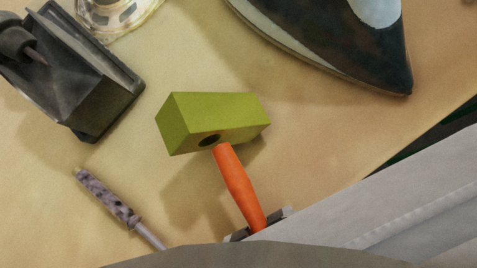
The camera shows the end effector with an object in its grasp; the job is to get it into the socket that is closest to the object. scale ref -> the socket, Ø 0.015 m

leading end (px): (218,144)
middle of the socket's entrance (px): (209,140)
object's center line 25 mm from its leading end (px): (237,181)
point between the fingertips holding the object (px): (264,232)
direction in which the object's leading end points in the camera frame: [-0.45, -0.86, 0.25]
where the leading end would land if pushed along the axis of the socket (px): (215,137)
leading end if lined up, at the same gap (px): (212,147)
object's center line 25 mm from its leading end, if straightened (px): (236,181)

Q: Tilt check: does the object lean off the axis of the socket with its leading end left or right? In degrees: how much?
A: 1.0 degrees left

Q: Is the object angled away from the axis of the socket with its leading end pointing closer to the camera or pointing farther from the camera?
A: closer

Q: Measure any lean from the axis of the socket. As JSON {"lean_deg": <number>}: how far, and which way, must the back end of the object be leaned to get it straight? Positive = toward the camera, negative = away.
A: {"lean_deg": 3.5}

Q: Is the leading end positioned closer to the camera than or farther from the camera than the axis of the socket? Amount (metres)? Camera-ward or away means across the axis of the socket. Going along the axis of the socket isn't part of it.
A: 0.000 m
